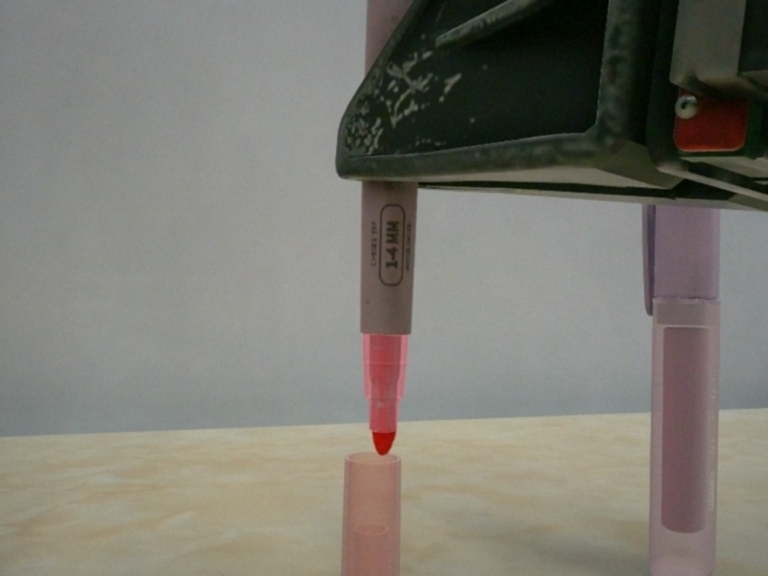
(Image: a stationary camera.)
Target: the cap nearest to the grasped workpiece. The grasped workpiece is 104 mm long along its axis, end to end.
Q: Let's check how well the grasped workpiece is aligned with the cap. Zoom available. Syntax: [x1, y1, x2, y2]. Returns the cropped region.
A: [290, 310, 500, 520]
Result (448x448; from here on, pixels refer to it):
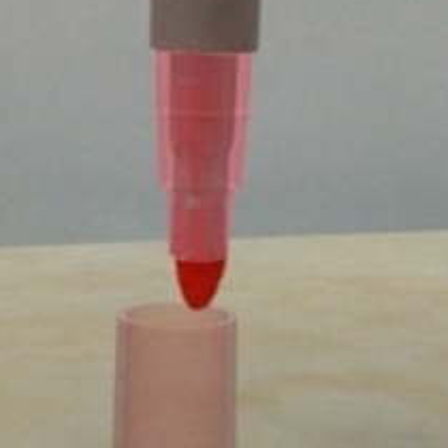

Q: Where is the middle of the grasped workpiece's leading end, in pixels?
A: (197, 311)

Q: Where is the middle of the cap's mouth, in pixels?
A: (177, 314)

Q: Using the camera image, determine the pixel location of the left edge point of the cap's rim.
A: (125, 313)

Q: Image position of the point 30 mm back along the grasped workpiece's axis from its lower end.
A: (205, 12)

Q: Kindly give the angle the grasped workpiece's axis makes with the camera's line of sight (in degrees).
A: 77 degrees

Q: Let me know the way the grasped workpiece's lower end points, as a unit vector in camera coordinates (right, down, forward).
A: [-0.03, 1.00, -0.01]

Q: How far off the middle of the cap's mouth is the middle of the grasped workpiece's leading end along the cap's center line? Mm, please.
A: 2 mm

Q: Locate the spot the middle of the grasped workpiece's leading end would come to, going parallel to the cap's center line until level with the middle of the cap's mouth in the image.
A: (196, 328)

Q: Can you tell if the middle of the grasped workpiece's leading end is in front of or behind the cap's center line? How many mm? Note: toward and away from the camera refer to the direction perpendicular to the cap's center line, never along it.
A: in front, 6 mm

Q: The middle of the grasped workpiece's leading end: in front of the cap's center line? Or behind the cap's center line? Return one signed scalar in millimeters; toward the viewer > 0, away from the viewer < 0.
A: 6

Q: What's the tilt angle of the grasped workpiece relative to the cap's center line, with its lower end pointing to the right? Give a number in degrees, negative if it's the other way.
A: 0

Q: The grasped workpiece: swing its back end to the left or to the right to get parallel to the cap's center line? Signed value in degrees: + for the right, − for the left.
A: 0
